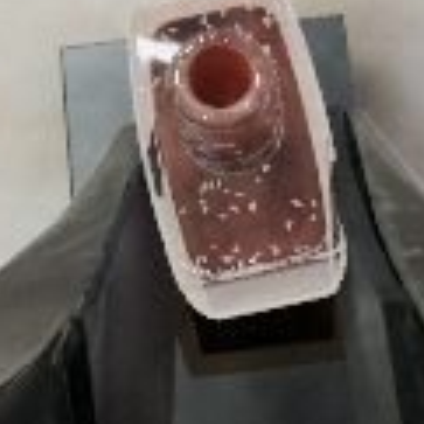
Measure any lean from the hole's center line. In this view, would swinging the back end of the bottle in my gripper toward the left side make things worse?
Yes
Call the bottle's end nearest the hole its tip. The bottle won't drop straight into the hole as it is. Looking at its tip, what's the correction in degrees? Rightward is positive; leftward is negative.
-3°
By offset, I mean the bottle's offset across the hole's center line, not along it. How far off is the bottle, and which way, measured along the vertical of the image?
1.9 mm toward the top
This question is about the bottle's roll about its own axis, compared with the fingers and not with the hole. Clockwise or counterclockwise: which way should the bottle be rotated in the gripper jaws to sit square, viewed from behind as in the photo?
Clockwise
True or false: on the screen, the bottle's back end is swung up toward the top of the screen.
True
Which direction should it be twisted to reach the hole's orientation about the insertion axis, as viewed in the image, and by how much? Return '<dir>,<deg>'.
clockwise,5
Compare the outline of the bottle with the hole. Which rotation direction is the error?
Counterclockwise
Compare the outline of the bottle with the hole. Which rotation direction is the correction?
Clockwise
